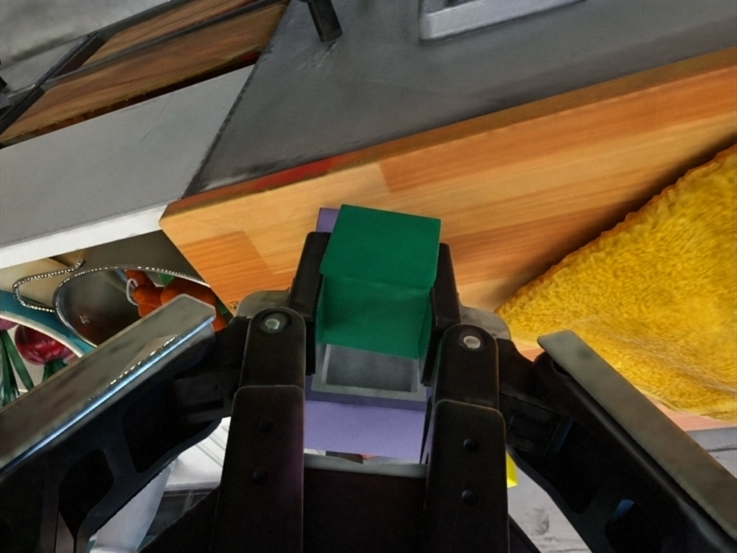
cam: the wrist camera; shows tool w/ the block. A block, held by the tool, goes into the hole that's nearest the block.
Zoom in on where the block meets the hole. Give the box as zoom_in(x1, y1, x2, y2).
zoom_in(250, 190, 510, 450)
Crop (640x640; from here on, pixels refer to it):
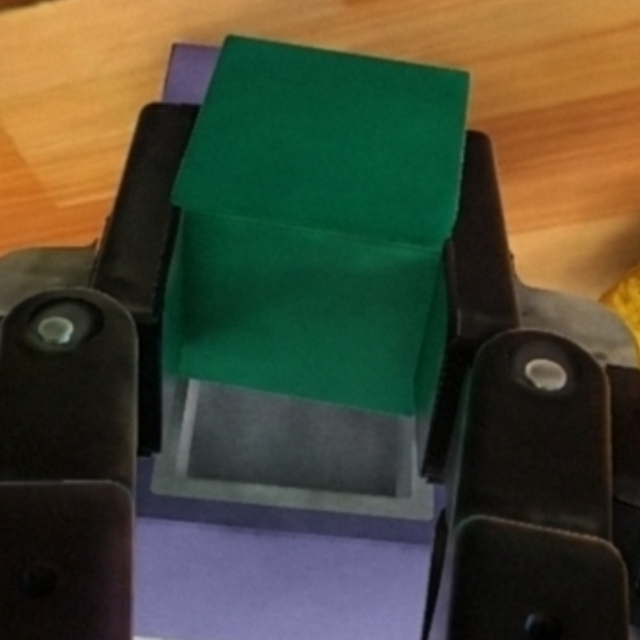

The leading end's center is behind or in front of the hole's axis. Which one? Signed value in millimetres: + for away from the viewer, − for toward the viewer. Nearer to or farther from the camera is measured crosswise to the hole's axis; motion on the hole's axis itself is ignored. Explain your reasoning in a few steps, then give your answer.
Leading end at (310, 305), hole at (301, 389)
Gap along the axis ≈ 15.7 mm
Pushed straight in, it lands at (302, 379)
Its miss has a component of 10.8 px away from the viewer
Scale that way ≈ 6.16 px/mm
Offset = 10.8 / 6.16 = 1.8 mm
Answer: 1.8

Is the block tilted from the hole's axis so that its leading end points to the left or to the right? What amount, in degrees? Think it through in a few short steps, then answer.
Leading end at (310, 305)
20 mm back along its center line: (323, 192)
If it were straight, that would be at (323, 194)
The difference has a component of 0.4 px to the left
At about 8.81 px/mm, that's 0.4 / 8.81 = 0.0 mm
Its tail end leans asin(0.0 / 20) = 0° that way
Answer: 0°

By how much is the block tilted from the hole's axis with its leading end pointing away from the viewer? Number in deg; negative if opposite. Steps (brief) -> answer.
If it were straight, the block would be seen about 39° from end-on
It's seen about 40° from end-on
Its tail end leans 40 - 39 = 1° away from the viewer, so its leading end points toward the viewer
Answer: -1

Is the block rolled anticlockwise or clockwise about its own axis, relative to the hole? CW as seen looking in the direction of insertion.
clockwise

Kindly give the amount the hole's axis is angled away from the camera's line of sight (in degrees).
35°

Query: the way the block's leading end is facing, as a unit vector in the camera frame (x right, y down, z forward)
[-0.06, 0.70, 0.72]

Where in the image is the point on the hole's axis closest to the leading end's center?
(309, 316)

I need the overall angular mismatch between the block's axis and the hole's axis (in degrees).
1°
